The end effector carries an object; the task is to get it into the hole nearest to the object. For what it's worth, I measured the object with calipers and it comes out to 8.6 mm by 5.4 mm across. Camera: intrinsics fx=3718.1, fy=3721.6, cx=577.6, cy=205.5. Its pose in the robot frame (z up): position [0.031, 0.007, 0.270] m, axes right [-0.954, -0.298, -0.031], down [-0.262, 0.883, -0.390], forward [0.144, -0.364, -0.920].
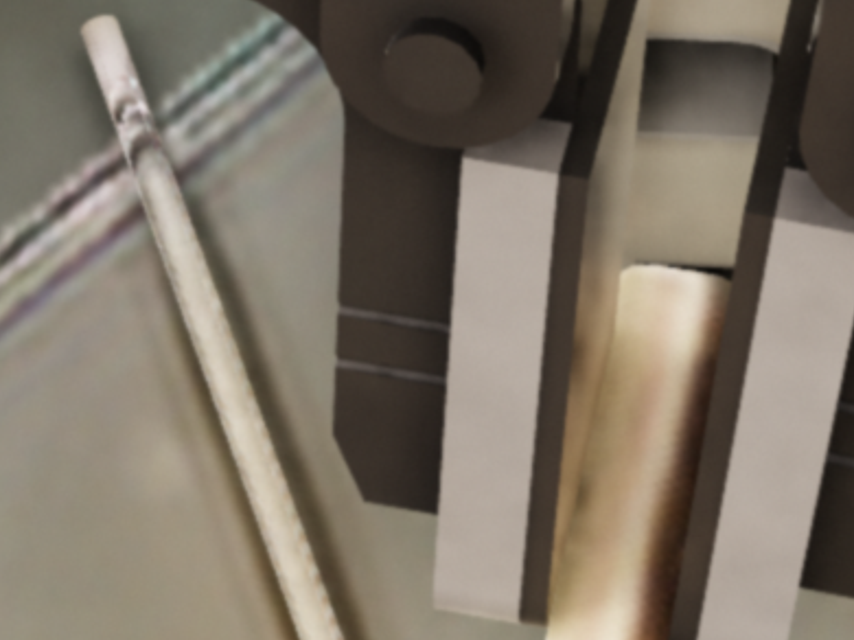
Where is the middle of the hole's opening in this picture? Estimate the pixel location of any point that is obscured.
[694, 87]
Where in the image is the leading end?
[683, 291]
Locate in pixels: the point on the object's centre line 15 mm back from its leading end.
[641, 478]
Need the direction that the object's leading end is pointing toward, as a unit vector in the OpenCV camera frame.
[0.18, -0.73, 0.66]
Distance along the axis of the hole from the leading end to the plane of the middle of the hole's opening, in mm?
15.7 mm
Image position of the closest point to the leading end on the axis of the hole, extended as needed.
[683, 272]
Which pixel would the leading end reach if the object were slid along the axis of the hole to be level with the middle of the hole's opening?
[693, 106]
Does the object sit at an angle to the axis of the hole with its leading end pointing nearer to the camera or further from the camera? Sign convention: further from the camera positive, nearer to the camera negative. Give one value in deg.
+1.0
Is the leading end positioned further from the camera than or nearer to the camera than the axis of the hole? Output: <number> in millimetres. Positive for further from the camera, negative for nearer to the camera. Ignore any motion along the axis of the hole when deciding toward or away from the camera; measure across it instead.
+1.8
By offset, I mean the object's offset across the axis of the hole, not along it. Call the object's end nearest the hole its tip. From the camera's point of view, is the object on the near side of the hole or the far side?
The far side.
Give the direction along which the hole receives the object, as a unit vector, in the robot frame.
[0.23, -0.92, -0.31]
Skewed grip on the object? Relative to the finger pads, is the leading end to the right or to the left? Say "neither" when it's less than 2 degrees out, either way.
neither
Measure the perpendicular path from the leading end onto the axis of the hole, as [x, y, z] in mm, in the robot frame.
[0.1, -0.5, 1.7]
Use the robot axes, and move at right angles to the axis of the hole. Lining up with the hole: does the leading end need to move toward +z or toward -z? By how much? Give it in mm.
+z, 1.7 mm
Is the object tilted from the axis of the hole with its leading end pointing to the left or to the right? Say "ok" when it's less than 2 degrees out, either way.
right
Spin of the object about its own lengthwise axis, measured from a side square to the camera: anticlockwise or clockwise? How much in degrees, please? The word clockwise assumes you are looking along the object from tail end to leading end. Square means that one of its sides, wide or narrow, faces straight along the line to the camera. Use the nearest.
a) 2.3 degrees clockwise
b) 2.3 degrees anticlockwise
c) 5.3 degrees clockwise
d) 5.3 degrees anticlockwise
d
